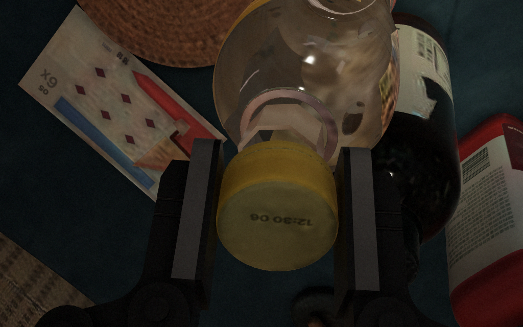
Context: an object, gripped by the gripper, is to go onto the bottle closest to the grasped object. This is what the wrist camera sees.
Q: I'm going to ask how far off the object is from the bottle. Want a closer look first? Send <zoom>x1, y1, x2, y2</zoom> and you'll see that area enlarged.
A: <zoom>190, 70, 380, 260</zoom>
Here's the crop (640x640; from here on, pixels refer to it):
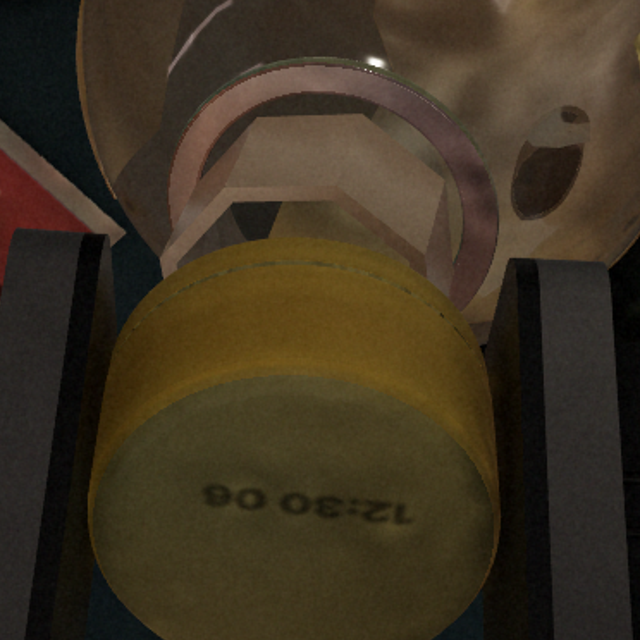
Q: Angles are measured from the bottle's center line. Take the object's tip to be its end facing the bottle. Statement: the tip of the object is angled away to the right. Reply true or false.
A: false
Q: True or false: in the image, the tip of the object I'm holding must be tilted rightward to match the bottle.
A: True
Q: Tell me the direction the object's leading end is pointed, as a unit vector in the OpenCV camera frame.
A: [0.05, -0.57, 0.82]
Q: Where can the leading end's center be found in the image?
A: (297, 394)
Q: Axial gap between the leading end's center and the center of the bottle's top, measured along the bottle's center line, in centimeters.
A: 1.54 cm
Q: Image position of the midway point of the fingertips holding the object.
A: (300, 377)
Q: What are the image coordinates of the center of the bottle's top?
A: (296, 305)
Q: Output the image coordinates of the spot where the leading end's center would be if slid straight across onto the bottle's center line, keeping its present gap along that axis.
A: (260, 407)
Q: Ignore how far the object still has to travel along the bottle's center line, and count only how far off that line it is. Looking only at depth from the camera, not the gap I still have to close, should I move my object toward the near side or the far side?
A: Toward the far side.
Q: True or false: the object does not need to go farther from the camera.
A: False
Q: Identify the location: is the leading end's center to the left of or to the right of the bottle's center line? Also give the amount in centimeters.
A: 0.24 cm right
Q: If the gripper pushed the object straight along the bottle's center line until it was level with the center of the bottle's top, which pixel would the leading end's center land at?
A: (331, 291)
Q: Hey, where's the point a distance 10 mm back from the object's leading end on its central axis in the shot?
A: (294, 475)
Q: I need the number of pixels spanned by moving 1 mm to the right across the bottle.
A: 11.5
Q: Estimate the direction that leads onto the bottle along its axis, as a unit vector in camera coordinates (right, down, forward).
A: [0.21, -0.54, 0.82]
